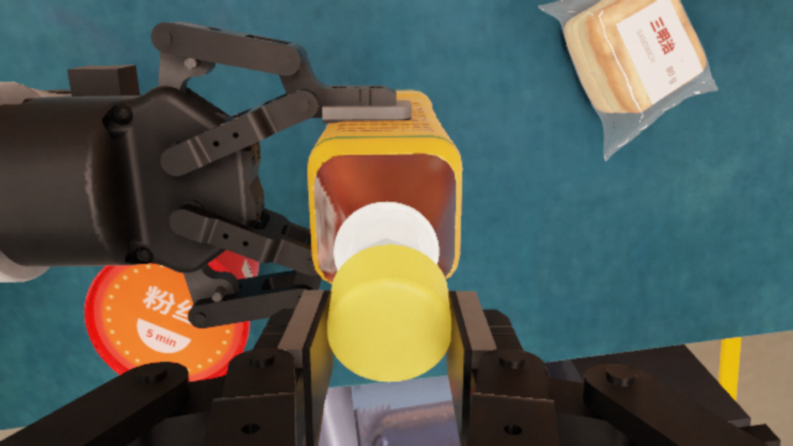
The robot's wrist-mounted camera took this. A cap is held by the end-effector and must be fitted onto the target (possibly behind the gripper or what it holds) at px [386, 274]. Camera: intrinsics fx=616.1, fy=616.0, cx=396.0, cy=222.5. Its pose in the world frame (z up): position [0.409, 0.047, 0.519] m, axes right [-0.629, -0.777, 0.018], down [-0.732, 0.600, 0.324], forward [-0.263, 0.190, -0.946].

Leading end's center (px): (389, 295)
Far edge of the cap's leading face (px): (390, 342)
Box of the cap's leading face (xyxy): [331, 244, 447, 342]
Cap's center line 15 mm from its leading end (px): (389, 329)
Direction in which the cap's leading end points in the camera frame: [-0.01, -0.44, 0.90]
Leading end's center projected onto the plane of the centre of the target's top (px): (389, 275)

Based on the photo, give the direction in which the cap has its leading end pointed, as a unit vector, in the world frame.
[0.10, -0.09, -0.99]

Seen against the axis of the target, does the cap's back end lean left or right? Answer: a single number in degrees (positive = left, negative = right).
0

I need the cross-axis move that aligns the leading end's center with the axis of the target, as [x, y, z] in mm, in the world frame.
[0.4, 0.5, 0.0]

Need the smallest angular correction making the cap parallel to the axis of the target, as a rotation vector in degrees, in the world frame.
[5, 6, 0]

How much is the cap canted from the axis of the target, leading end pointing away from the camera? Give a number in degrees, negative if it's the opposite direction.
-8
